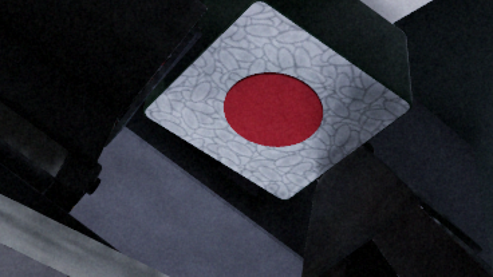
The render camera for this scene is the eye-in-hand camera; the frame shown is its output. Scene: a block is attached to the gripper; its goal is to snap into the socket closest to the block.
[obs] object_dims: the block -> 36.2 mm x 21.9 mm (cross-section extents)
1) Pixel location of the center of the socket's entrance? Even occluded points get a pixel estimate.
x=199, y=113
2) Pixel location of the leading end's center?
x=220, y=123
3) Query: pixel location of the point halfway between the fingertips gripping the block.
x=257, y=107
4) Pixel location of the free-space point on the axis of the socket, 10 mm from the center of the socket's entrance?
x=229, y=87
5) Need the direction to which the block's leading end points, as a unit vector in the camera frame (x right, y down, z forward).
[-0.59, 0.59, 0.56]
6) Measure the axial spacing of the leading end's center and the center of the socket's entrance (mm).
5
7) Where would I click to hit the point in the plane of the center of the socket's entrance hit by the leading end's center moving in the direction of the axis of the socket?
x=206, y=134
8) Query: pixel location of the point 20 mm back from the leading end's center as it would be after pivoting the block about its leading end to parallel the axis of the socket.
x=287, y=70
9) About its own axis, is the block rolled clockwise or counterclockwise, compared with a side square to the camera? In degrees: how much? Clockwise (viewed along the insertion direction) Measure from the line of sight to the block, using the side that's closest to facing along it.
26° counterclockwise
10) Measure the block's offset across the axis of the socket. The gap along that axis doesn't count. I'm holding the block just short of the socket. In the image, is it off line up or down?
down
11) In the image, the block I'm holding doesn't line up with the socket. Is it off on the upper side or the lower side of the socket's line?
lower
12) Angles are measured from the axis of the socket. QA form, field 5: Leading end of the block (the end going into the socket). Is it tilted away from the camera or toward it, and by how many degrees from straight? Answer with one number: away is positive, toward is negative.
3°
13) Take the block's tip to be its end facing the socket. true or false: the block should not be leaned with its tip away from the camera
true
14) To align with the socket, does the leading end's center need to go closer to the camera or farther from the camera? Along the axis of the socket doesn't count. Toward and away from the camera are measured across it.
farther
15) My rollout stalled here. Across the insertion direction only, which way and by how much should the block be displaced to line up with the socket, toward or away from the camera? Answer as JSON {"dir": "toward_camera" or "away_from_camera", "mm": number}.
{"dir": "away_from_camera", "mm": 3}
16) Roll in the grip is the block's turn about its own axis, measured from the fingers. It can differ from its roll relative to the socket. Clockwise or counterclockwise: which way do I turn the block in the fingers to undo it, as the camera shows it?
clockwise
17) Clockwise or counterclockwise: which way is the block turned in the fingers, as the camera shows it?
counterclockwise
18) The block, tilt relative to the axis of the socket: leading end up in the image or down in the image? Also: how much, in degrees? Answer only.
2° down
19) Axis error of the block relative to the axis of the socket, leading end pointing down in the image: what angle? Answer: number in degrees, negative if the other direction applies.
2
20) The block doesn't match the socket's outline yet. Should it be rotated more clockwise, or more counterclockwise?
It should be rotated more clockwise.
